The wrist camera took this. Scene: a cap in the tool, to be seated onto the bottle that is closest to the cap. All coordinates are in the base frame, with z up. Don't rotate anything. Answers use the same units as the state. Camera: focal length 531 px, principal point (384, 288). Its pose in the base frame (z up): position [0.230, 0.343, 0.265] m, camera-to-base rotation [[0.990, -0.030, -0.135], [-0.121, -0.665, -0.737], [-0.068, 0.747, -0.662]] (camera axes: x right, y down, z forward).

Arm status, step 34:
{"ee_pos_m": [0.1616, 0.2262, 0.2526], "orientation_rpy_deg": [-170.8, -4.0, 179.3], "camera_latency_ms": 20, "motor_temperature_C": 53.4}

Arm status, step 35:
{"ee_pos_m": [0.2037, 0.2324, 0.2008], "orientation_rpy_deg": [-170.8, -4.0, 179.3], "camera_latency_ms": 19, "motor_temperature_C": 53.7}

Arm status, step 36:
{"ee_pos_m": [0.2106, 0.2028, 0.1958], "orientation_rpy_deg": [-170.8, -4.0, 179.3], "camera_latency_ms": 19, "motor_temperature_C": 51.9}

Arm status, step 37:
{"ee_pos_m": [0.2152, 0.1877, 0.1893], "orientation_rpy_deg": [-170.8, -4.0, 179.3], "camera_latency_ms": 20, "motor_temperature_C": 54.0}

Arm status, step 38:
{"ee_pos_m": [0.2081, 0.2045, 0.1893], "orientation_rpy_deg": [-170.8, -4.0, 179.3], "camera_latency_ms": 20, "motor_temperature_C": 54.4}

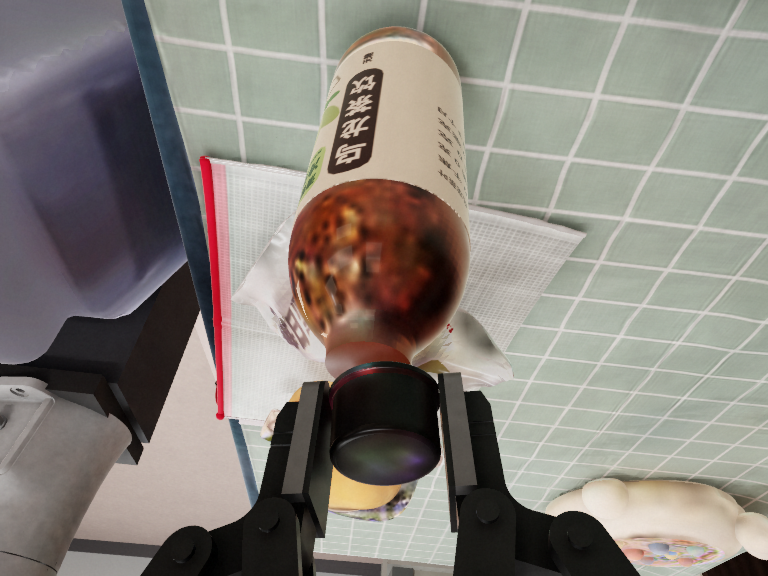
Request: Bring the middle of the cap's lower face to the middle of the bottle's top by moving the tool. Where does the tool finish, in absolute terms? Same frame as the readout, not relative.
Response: [0.2031, 0.2092, 0.1817]
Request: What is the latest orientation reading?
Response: [-170.8, -4.0, 179.3]
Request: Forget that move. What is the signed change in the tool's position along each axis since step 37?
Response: [-0.0071, 0.0168, 0.0000]
